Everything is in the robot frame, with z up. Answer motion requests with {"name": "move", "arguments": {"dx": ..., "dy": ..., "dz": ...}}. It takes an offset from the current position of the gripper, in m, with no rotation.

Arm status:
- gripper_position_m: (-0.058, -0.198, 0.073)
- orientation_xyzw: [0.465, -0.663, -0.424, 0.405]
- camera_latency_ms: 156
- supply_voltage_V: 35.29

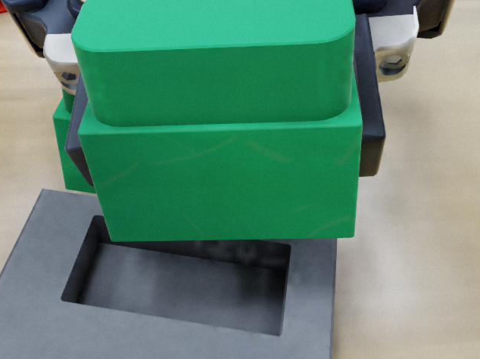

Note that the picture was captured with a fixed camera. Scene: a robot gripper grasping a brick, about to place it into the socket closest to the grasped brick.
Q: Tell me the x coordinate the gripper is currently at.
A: -0.058 m

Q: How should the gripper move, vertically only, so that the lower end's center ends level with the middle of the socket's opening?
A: {"name": "move", "arguments": {"dx": 0.000, "dy": 0.000, "dz": -0.032}}

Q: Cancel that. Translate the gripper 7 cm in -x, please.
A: {"name": "move", "arguments": {"dx": -0.070, "dy": 0.000, "dz": 0.000}}

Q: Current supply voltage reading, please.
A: 35.29 V
